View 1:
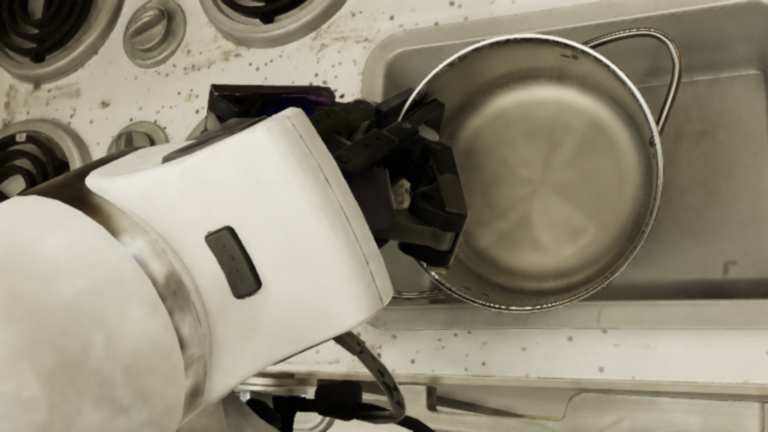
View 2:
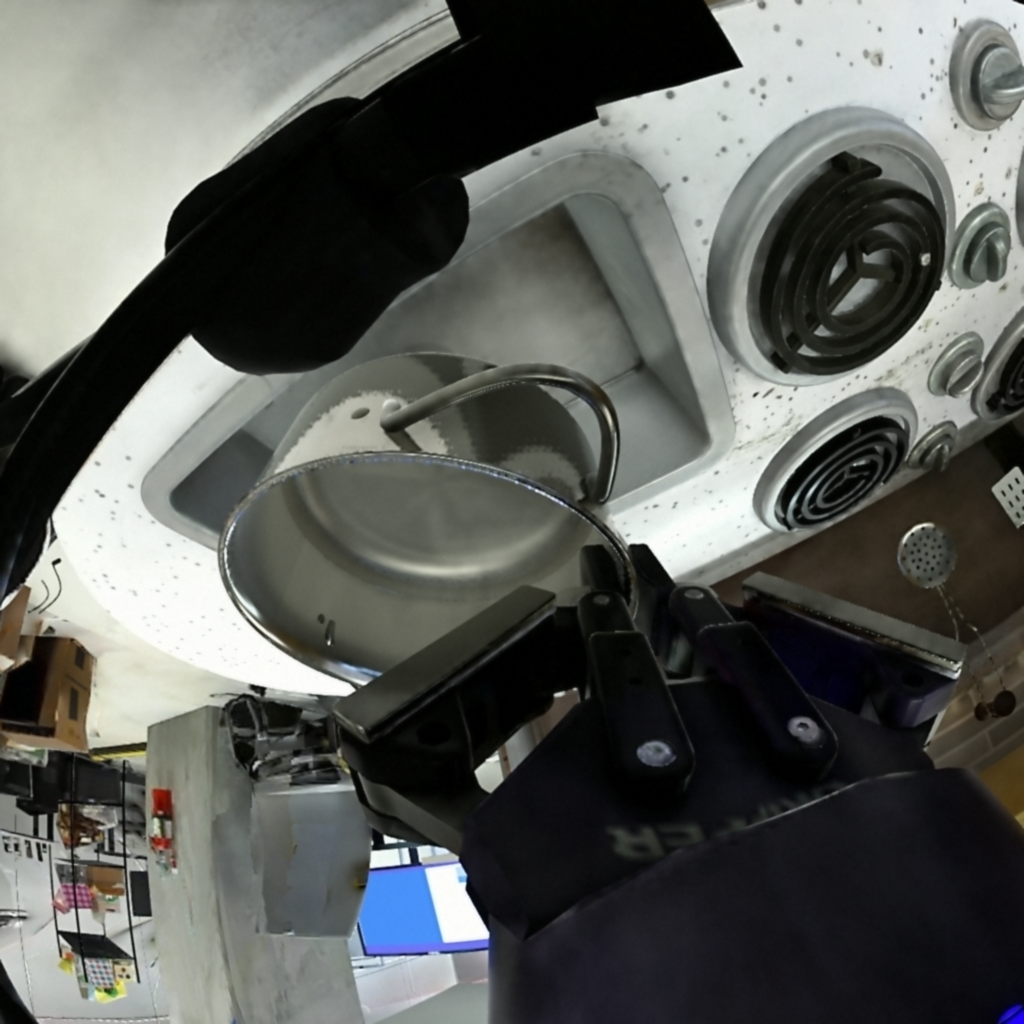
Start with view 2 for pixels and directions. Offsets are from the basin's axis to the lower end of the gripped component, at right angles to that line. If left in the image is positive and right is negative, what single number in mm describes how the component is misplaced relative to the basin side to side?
+3 mm
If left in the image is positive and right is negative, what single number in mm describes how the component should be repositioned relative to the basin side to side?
-3 mm
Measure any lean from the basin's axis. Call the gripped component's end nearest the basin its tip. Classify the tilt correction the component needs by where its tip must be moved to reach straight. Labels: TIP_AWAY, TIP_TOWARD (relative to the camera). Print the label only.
TIP_TOWARD
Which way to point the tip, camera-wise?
Toward the camera.
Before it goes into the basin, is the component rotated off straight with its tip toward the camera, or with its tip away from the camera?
It's rotated with its tip away from the camera.
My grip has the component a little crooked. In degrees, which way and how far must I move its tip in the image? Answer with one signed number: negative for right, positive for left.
11°
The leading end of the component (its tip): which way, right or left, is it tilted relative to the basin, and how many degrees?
Right, 11°
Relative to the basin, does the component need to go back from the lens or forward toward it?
Back from the lens, 22 mm.
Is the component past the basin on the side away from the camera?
No
